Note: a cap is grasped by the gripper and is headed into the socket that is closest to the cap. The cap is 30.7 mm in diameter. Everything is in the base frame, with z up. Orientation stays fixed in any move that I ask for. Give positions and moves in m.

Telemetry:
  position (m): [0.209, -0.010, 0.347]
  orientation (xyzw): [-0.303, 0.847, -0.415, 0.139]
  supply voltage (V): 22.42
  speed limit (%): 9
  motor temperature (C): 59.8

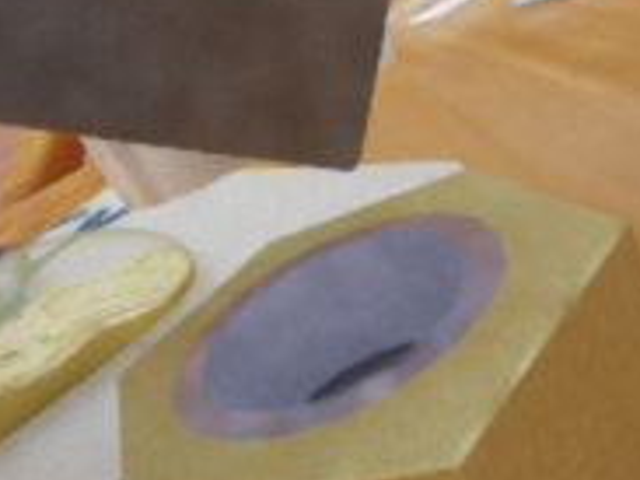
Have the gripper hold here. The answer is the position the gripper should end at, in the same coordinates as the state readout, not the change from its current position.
[0.209, -0.010, 0.347]
